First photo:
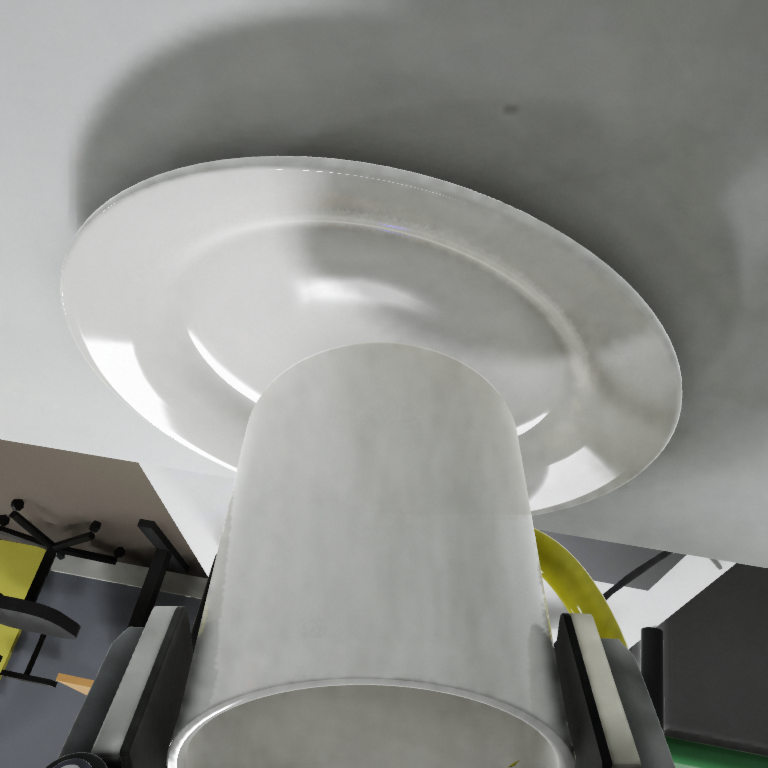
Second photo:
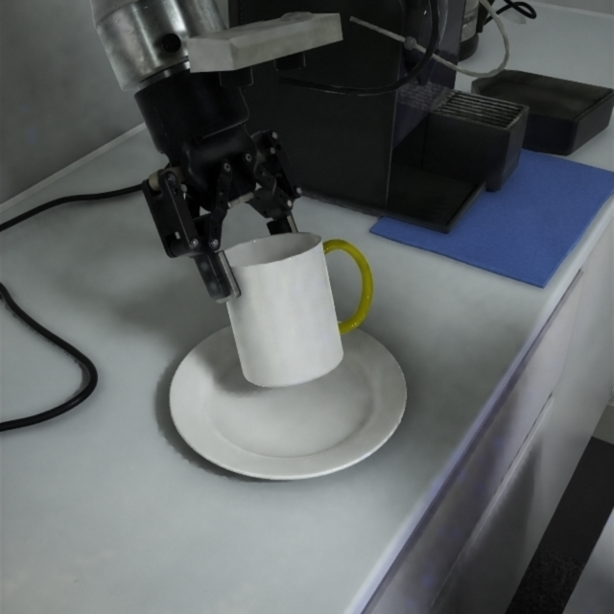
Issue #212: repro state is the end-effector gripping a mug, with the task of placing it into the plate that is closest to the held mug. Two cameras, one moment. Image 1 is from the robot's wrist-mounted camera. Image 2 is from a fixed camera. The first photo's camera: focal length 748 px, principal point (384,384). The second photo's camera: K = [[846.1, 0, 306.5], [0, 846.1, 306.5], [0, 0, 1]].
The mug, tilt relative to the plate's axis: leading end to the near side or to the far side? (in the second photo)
Near side
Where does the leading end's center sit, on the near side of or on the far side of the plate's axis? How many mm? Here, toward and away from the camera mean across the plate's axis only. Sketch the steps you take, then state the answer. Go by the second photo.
The second photo: leading end at (293,365), plate at (287,386)
The first photo: leading end at (381,444), plate at (360,399)
Let g be the gap along the axis, d the offset away from the second photo's camera, and s the offset to the right in the second photo
s ≈ 5.2 mm
In the second photo it looks 16.3 mm out along the axis: 0.73 g + 0.68 d = 16.3
In the first photo it looks 11.8 mm out along the axis: 0.87 g - 0.34 d + 0.35 s = 11.8
Solving: g = 14.7 mm, d = 8.2 mm
Answer: 8.2 mm to the far side
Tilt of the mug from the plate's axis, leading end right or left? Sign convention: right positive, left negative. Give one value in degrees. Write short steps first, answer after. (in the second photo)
Leading end at (293,365)
50 mm back along its center line: (281,307)
If it were straight, that would be at (292,316)
The difference has a component of 10.9 px left
At about 1.3 px/mm, that's 10.9 / 1.3 = 8.4 mm
Its back end leans asin(8.4 / 50) = 10° that way, so its leading end points right
Answer: +10
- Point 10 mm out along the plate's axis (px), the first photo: (353,426)
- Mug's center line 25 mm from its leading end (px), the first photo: (379,507)
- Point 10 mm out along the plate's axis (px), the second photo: (287,377)
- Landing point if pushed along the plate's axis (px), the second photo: (294,379)
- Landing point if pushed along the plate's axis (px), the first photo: (390,403)
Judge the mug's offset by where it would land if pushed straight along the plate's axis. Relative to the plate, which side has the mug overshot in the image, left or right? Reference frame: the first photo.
Right
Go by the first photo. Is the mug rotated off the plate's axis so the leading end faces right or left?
Left
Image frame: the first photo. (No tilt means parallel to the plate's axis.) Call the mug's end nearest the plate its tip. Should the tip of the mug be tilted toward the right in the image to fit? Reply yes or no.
yes
